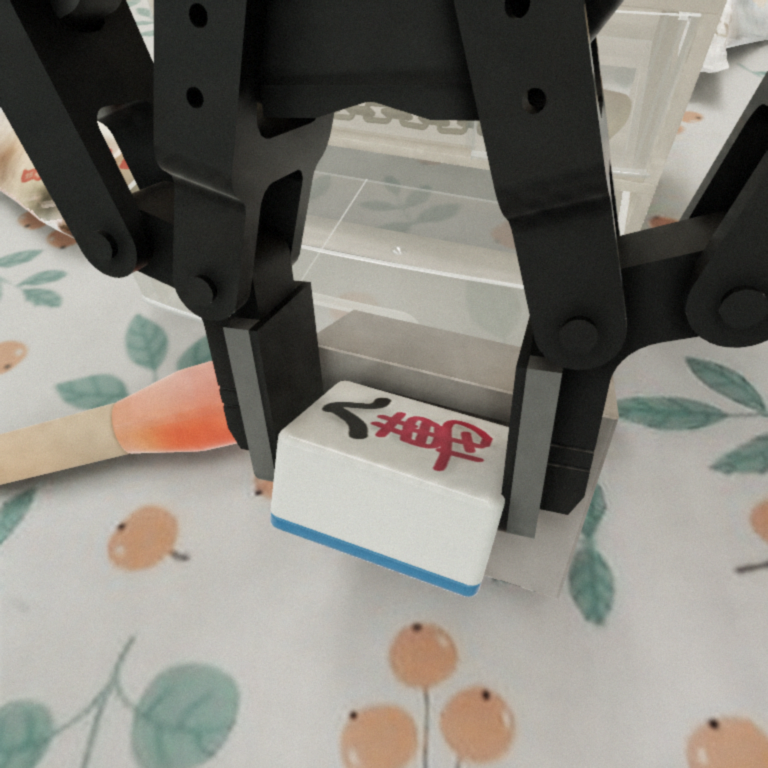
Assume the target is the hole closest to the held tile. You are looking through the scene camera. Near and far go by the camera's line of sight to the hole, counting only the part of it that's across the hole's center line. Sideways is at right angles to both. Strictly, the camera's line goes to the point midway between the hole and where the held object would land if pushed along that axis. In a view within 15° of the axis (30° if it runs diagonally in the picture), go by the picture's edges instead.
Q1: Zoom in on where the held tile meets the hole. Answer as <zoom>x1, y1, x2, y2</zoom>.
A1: <zoom>320, 270, 640, 590</zoom>
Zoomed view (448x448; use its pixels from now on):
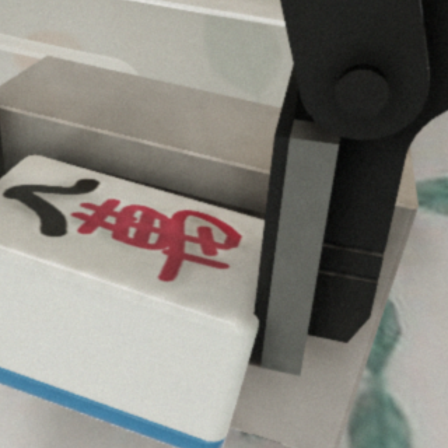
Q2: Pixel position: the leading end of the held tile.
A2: (139, 242)
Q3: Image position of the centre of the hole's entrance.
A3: (139, 244)
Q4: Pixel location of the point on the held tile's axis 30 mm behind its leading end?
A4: (81, 337)
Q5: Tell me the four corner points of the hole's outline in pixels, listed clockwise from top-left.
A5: (25, 152), (286, 219), (254, 338), (12, 267)
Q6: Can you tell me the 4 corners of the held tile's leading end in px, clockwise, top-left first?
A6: (30, 149), (282, 221), (249, 336), (14, 260)
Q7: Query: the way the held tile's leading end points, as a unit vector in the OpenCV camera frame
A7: [0.31, -0.33, 0.89]
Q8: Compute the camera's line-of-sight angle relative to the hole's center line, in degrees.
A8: 30°
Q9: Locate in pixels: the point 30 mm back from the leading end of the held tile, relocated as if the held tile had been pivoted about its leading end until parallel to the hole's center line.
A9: (82, 340)
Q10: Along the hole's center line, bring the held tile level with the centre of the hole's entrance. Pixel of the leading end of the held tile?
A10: (142, 237)
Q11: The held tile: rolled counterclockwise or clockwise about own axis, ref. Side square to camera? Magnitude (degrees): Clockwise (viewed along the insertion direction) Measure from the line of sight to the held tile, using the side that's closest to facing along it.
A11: Counterclockwise, 17°
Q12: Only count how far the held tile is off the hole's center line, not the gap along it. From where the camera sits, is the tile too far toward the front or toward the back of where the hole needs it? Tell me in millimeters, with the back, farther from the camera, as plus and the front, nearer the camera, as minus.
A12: -1.6 mm
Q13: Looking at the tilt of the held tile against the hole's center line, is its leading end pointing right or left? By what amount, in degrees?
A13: Right, 1°
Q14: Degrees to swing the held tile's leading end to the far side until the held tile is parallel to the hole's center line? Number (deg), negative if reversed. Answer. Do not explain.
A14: -1
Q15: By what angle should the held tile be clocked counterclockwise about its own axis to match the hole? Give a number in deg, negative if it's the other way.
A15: 1
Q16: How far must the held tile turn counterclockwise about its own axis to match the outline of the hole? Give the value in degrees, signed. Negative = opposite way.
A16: 1
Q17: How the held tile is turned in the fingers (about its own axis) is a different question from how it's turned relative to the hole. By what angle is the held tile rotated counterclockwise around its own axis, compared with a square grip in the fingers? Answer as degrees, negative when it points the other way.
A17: -7
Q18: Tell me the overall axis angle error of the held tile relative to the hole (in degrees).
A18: 1°
